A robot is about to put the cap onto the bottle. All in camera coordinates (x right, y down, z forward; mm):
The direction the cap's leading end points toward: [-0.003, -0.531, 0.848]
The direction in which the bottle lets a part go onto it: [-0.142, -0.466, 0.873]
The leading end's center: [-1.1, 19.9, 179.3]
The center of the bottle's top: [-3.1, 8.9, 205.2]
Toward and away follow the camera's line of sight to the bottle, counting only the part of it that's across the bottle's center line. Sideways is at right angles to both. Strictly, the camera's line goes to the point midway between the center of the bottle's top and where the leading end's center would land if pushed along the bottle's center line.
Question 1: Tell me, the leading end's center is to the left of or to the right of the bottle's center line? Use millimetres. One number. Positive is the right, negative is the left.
-1.5
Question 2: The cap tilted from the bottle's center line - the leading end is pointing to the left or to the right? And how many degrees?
8.6° right
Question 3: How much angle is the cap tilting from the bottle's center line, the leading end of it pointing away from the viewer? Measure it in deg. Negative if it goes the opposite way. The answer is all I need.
-2.3
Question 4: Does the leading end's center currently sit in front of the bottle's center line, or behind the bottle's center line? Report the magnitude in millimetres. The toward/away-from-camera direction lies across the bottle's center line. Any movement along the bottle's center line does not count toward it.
2.8 mm in front
